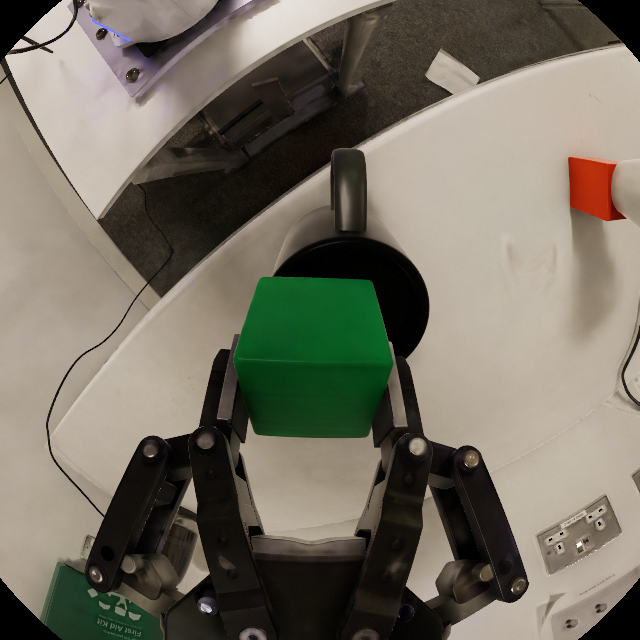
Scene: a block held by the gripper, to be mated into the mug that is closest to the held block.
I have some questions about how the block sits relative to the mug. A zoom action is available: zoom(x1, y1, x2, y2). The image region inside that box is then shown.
zoom(120, 70, 510, 460)
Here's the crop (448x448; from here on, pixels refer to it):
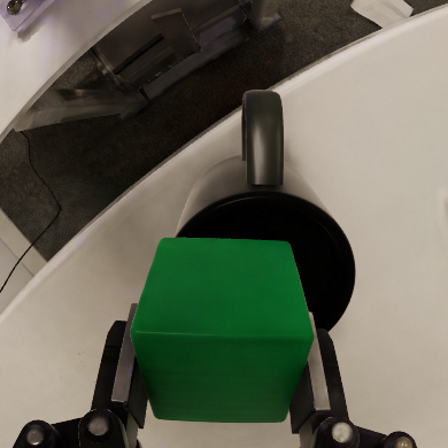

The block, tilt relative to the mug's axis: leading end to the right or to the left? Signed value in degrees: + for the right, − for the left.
-0.1

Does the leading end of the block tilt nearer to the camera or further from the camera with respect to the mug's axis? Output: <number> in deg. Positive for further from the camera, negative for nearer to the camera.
-7.0

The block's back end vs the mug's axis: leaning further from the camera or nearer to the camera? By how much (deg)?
Further, 7.0°

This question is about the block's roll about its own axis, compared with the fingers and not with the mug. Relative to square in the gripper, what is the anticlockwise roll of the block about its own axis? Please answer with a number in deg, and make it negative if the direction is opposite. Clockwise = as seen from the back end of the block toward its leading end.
1.0

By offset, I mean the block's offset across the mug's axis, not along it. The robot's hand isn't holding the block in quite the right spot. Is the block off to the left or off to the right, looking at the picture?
It's off to the left.

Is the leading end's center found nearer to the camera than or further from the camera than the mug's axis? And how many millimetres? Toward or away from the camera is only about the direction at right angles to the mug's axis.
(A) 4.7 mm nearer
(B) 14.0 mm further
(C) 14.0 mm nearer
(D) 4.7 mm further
A

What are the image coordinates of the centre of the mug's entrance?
[261, 291]

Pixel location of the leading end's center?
[223, 287]

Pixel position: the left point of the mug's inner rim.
[173, 294]

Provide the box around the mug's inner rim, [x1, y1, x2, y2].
[172, 205, 347, 355]

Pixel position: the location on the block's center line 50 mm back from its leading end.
[221, 389]

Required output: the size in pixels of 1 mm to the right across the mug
2.3

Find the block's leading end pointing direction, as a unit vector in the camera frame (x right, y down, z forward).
[0.00, -0.63, 0.78]

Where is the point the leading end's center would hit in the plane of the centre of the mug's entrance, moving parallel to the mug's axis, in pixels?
[223, 283]

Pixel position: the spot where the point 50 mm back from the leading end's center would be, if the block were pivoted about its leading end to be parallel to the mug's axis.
[219, 377]
